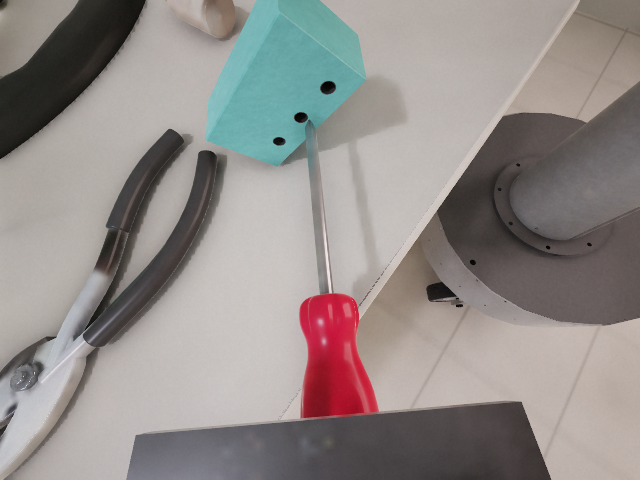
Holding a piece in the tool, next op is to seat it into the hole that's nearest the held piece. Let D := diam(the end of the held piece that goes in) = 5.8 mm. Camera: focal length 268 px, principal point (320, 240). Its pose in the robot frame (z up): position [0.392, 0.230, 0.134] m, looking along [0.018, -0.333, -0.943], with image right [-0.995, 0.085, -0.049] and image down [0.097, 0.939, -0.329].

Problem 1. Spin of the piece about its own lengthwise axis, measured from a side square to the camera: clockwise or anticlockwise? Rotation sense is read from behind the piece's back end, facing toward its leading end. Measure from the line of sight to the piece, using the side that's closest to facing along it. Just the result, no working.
anticlockwise

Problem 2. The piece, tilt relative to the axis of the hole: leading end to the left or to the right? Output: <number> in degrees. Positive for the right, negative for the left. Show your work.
Leading end at (309, 120)
50 mm back along its center line: (317, 204)
If it were straight, that would be at (317, 205)
The difference has a component of 0.4 px to the right
At about 2.16 px/mm, that's 0.4 / 2.16 = 0.2 mm
Its back end leans asin(0.2 / 50) = 0° that way
So: 0

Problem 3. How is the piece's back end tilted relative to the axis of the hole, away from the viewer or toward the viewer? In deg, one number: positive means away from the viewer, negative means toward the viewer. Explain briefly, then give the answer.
If it were straight, the piece would be seen about 46° from end-on
It's seen about 45° from end-on
Its back end leans 46 - 45 = 1° toward the viewer, so its leading end points away from the viewer
So: -1

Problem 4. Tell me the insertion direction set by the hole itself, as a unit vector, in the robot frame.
[0.00, -1.00, 0.00]

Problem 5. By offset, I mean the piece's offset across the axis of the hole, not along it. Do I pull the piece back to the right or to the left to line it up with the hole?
left

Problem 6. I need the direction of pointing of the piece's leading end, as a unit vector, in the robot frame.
[0.00, -1.00, -0.02]

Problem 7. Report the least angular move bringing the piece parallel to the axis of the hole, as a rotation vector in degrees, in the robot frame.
[-1, 0, 0]

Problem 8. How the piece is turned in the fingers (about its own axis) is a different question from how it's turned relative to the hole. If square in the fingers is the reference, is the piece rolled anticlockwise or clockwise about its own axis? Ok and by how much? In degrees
Can't tell exactly from this view: somewhere between 9 degrees anticlockwise and 38 degrees anticlockwise. A closer look or another angle would help.
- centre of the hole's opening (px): (300, 117)
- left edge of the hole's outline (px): (294, 118)
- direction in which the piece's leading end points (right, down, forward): [-0.09, -0.93, 0.35]
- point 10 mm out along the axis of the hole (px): (302, 132)
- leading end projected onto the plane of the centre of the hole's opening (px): (309, 116)
